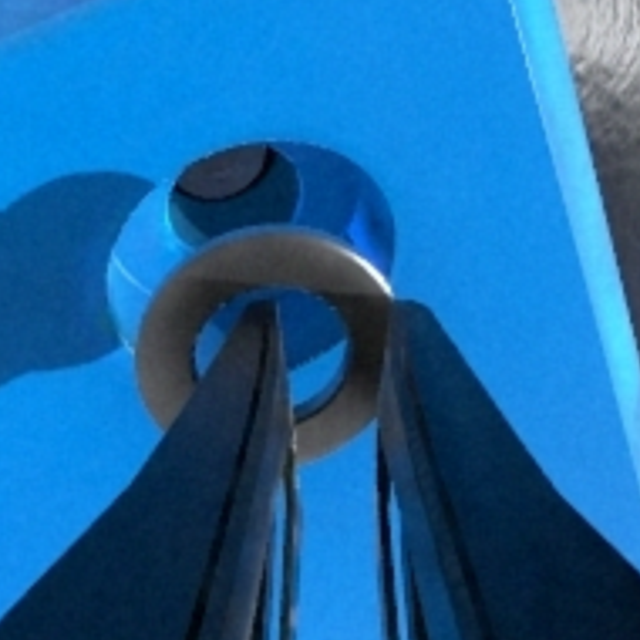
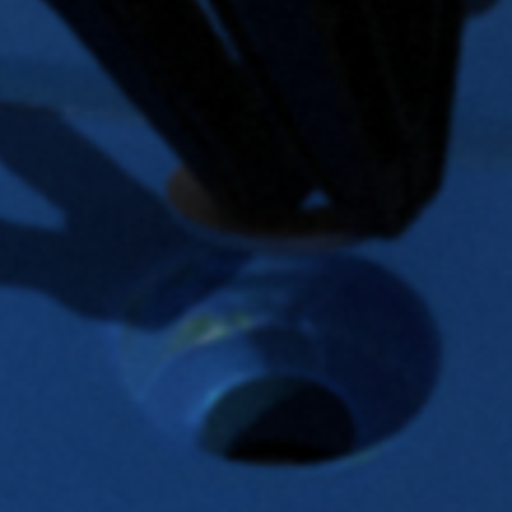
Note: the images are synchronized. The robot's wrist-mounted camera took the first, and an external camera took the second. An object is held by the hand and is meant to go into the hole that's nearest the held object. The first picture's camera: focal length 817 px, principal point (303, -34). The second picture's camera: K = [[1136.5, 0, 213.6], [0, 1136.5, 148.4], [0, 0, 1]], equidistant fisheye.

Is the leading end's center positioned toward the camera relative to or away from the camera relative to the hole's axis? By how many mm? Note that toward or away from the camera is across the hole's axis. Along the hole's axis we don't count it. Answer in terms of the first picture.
toward, 6 mm
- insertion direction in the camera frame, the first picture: [-0.26, -0.34, 0.90]
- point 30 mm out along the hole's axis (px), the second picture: (282, 144)
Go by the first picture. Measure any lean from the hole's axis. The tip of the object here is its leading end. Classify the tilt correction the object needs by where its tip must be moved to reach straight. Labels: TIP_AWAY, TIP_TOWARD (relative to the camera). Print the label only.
TIP_TOWARD
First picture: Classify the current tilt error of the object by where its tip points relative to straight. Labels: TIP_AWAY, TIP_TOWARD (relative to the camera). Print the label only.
TIP_AWAY
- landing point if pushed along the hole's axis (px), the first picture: (239, 239)
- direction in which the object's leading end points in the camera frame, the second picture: [0.06, 0.93, 0.37]
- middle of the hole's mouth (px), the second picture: (281, 343)
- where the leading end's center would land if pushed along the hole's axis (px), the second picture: (290, 311)
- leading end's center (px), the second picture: (292, 197)
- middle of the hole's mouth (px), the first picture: (256, 269)
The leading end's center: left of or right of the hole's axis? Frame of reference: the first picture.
left
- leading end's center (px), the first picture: (270, 343)
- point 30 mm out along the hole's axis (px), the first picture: (317, 465)
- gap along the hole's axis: 18 mm
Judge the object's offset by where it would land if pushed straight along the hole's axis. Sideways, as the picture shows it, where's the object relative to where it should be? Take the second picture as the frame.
Too far right
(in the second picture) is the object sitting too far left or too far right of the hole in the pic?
too far right
